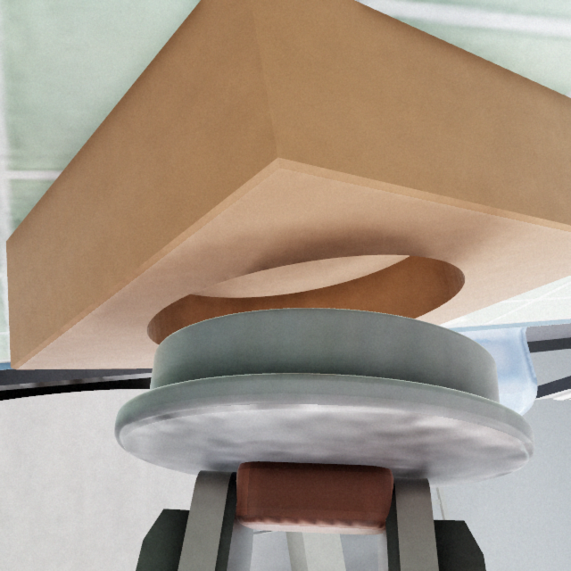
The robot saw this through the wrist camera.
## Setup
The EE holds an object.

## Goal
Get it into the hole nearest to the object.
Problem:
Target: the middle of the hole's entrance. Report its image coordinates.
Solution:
[306, 314]

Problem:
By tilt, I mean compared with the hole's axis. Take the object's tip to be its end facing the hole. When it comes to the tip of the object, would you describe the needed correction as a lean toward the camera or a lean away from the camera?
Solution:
Toward

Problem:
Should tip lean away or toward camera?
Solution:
toward

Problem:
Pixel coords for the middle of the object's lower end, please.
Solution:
[322, 371]

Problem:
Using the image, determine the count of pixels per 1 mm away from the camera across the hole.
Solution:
1.3

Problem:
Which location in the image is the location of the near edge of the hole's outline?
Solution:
[297, 263]

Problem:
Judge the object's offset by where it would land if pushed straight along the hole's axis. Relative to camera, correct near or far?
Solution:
Far

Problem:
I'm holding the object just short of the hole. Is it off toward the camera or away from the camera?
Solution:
It's off toward the camera.

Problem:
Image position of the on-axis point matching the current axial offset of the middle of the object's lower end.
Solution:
[320, 392]

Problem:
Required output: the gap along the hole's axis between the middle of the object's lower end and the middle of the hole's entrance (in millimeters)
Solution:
15.4 mm

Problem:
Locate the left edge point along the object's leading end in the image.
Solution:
[160, 368]

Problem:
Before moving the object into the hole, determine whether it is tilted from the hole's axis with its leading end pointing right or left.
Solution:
Right

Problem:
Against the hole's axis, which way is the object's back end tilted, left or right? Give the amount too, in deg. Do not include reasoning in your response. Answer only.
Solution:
Left, 11 degrees

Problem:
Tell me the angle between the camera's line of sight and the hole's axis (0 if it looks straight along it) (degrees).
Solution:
75 degrees

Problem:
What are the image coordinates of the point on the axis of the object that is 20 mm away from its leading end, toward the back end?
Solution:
[319, 505]

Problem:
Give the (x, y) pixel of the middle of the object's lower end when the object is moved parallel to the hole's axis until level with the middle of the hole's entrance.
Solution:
[306, 279]
